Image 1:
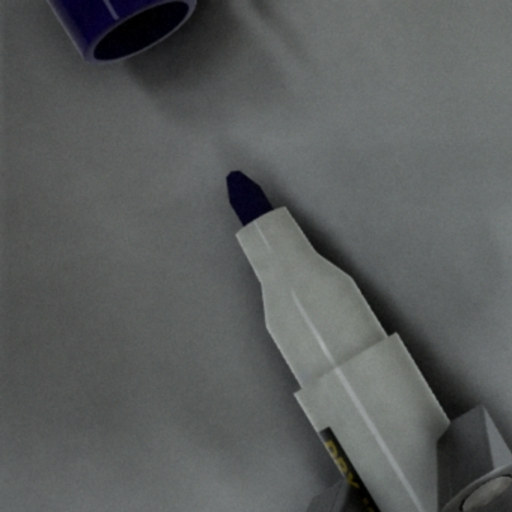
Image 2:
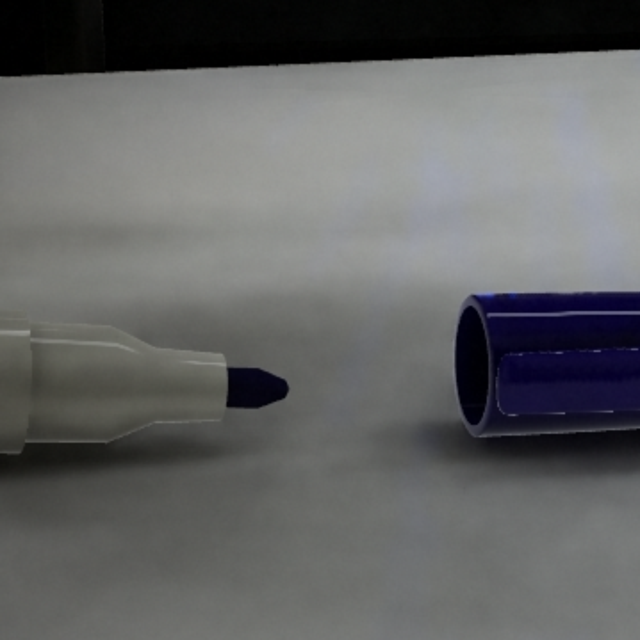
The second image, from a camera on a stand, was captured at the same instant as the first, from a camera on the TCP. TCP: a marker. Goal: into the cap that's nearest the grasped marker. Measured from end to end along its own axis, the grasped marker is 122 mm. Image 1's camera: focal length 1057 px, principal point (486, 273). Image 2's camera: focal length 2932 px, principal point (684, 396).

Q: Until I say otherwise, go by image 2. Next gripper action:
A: Tilt the marker's tail end 4 deg toward the bottom of the picture, pivoting on its leading end. Then guide it straight in.
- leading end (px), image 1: (230, 171)
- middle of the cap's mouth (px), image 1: (141, 31)
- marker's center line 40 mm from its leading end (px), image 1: (392, 440)
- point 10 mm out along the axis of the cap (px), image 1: (185, 99)
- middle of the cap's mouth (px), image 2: (471, 365)
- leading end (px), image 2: (289, 389)
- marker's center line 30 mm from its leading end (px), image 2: (6, 381)
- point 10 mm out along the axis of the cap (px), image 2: (383, 368)
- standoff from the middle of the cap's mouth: 20.2 mm
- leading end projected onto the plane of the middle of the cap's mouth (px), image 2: (470, 382)
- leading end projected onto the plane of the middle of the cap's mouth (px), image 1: (145, 35)
